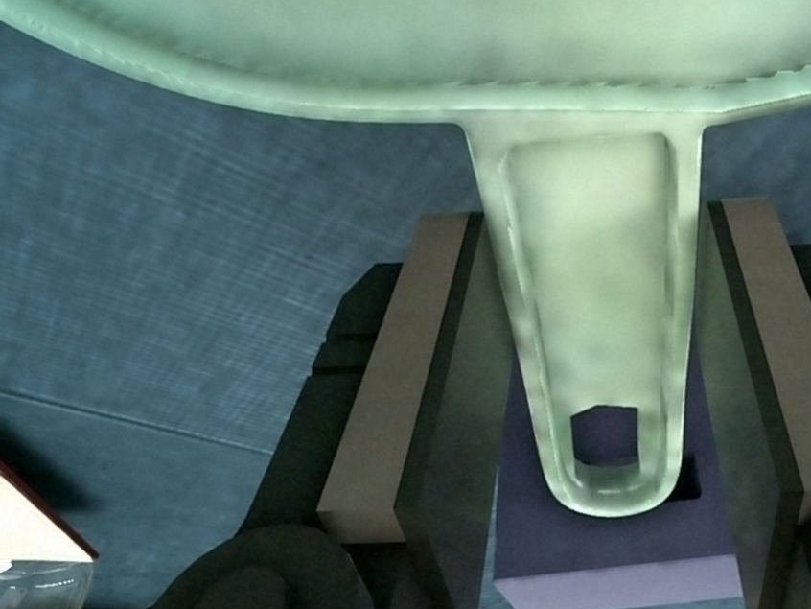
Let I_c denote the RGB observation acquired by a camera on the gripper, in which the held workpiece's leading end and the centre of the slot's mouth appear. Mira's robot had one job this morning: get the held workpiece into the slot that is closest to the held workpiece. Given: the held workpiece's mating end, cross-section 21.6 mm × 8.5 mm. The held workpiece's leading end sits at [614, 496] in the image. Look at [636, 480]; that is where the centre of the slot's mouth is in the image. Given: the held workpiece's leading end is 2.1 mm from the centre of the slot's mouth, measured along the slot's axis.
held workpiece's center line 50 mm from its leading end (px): [596, 300]
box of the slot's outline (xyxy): [574, 449, 702, 512]
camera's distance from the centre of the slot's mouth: 13.1 cm
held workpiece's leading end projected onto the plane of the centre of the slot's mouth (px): [616, 500]
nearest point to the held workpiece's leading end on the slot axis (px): [635, 475]
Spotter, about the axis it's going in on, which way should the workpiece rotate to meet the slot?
Counterclockwise
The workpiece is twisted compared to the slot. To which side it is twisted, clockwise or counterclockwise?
Clockwise
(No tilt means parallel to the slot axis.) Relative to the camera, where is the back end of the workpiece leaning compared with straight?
Away from the camera
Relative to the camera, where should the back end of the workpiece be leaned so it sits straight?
Toward the camera
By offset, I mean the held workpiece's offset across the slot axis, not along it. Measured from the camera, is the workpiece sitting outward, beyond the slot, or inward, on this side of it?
Inward
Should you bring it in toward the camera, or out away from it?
Out away from it
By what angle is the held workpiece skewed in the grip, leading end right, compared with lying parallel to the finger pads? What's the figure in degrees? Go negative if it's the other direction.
+1
